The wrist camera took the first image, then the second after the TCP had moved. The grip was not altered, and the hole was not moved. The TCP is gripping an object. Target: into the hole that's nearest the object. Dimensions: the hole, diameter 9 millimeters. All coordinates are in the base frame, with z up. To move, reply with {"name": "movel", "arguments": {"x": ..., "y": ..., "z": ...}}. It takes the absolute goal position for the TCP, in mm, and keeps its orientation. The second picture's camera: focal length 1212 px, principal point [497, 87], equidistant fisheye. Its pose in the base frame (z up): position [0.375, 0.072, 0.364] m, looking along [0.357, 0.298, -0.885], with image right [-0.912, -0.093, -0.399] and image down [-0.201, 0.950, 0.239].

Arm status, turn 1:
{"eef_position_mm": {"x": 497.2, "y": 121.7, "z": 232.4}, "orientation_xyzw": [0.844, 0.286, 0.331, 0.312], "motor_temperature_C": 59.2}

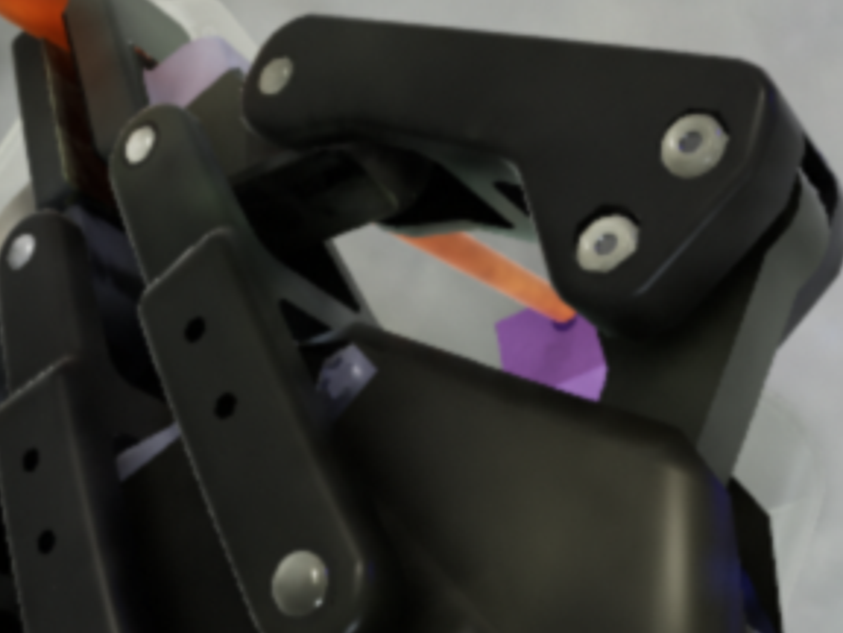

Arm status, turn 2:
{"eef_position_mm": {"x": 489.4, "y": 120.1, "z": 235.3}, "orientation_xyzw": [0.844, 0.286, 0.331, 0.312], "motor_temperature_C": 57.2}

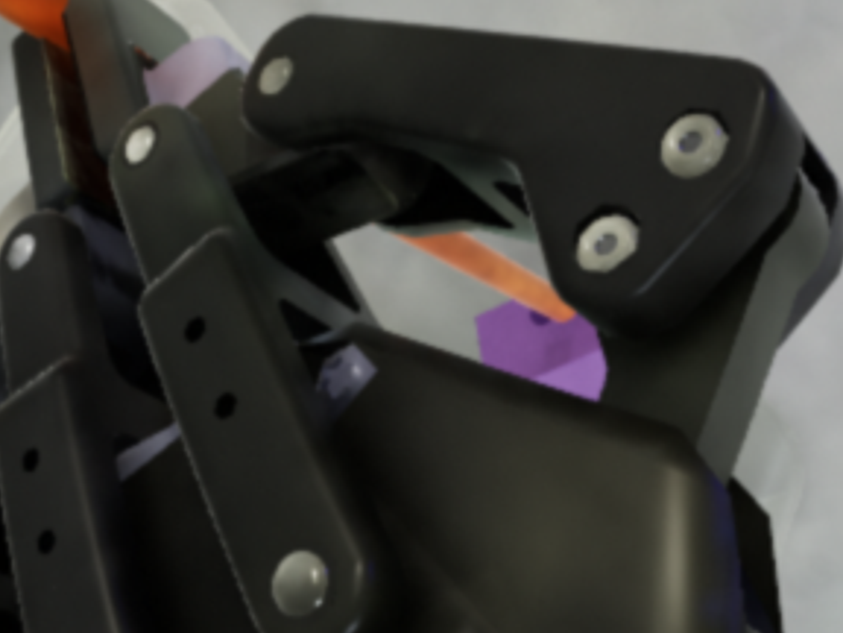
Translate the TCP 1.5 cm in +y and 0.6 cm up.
{"name": "movel", "arguments": {"x": 489.4, "y": 135.1, "z": 241.3}}
